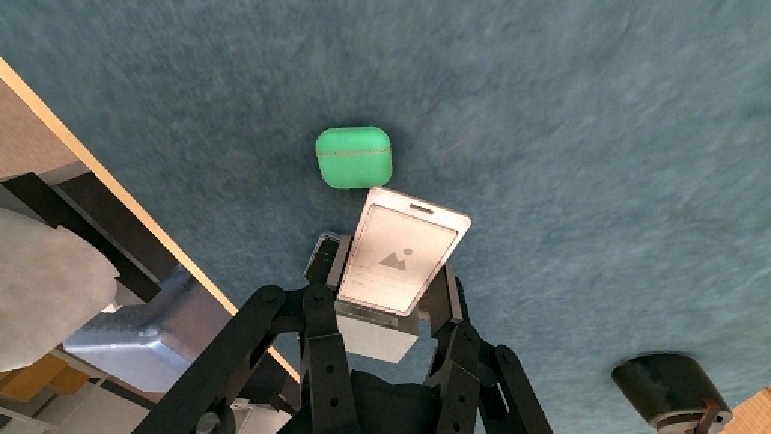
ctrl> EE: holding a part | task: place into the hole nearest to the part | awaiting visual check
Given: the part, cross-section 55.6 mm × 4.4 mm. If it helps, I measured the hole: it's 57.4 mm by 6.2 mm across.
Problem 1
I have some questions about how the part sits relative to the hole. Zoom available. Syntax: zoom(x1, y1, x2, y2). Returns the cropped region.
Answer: zoom(240, 150, 460, 370)
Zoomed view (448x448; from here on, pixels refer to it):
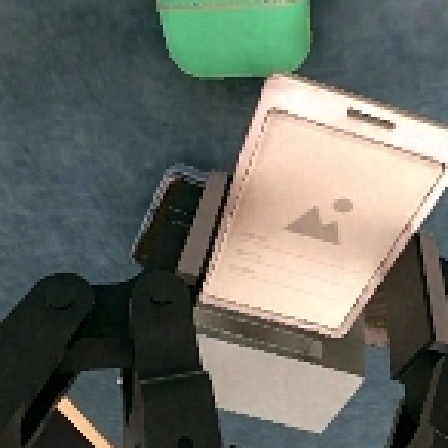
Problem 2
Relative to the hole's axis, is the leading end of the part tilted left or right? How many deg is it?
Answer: 0°
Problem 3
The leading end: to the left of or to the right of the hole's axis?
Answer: Right
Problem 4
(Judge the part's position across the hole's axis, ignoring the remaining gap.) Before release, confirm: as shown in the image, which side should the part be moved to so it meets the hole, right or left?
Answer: Left
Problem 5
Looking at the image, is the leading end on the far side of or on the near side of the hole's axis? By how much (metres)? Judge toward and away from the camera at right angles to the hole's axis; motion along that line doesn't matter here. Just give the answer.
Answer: Near side, 0.0022 m
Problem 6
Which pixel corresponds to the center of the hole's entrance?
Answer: (240, 328)
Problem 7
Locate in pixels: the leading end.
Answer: (269, 314)
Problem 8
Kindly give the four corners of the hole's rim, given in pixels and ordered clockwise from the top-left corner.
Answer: (169, 301), (311, 339), (310, 354), (164, 315)
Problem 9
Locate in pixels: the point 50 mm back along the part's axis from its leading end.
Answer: (316, 221)
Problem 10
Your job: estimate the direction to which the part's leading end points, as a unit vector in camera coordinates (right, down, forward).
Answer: [-0.31, 0.77, 0.56]
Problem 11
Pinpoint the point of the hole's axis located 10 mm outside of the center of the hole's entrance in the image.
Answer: (246, 313)
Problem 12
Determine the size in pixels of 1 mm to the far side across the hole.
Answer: 2.4
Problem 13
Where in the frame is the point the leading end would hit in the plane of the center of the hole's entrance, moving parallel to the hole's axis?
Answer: (255, 341)
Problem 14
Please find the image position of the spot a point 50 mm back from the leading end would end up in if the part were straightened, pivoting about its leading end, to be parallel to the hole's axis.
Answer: (315, 222)
